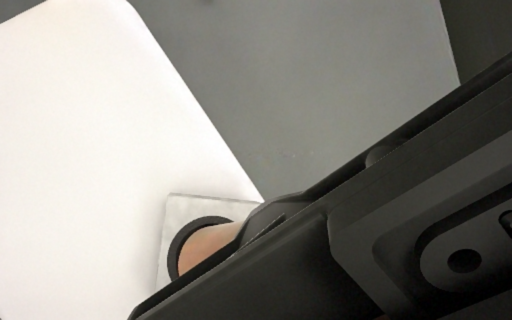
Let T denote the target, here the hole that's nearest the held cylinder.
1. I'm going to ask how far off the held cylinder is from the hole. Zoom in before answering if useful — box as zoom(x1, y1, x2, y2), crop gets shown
zoom(130, 170, 280, 320)
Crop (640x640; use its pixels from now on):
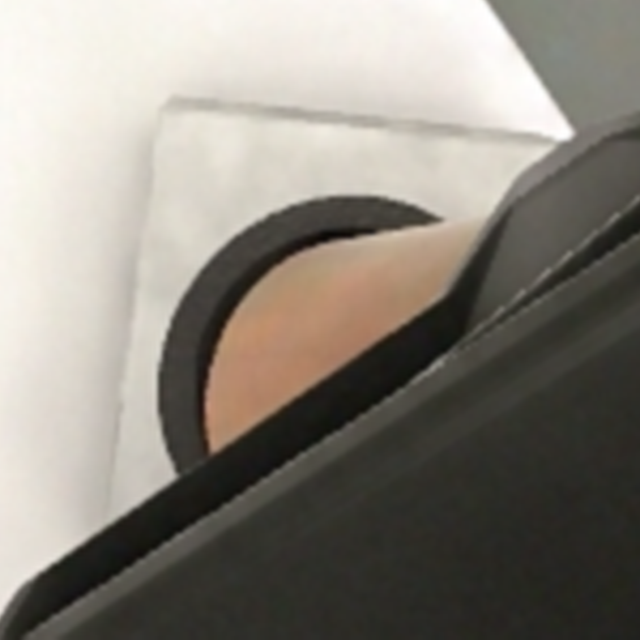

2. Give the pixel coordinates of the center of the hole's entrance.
(346, 378)

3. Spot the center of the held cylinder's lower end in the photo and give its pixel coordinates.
(353, 394)

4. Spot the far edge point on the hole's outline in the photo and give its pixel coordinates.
(385, 521)

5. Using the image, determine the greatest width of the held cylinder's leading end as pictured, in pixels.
321 px

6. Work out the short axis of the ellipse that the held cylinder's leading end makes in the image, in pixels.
276 px

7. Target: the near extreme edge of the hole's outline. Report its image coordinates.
(307, 234)

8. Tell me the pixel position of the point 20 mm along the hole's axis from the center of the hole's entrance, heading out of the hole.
(356, 417)

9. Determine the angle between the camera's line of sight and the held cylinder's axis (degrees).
24.4°

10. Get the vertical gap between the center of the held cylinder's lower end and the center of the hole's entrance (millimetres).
10.5 mm

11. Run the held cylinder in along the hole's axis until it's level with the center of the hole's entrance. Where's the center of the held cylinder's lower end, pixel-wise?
(347, 374)

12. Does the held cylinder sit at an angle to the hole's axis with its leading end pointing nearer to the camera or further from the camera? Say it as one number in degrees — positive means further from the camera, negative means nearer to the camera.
6.7

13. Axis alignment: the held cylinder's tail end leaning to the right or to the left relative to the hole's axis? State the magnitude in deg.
right, 22.5°
